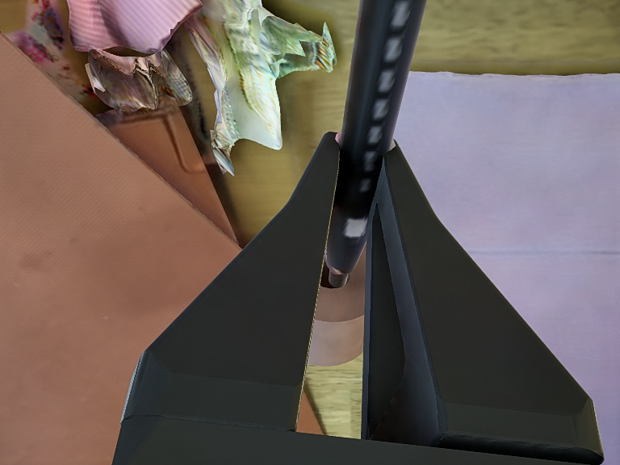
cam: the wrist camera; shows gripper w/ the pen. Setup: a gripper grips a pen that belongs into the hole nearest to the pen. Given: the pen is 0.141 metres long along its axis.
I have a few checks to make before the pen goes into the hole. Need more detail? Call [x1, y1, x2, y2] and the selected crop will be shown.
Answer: [270, 210, 440, 380]
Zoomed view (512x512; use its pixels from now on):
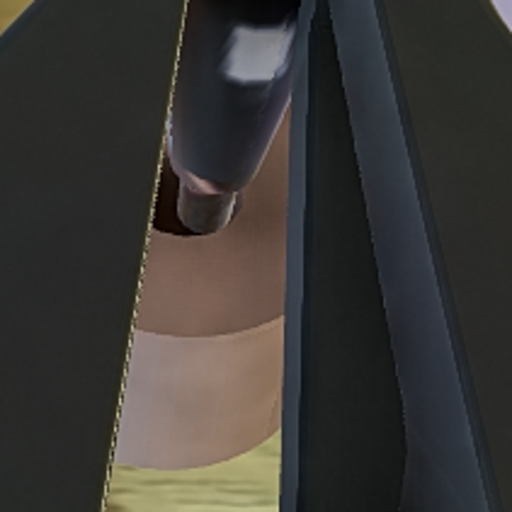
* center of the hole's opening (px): x=183, y=186
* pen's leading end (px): x=204, y=209
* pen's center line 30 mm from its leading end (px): x=233, y=58
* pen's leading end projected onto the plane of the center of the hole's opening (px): x=199, y=236

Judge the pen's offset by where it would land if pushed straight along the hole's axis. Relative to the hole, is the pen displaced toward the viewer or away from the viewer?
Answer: Toward the viewer

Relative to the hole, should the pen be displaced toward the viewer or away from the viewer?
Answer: Away from the viewer

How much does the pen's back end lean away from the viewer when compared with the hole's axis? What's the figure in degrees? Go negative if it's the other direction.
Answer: -8

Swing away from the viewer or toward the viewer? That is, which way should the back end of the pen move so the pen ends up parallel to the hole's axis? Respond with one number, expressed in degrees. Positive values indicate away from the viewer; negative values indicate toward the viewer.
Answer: 8
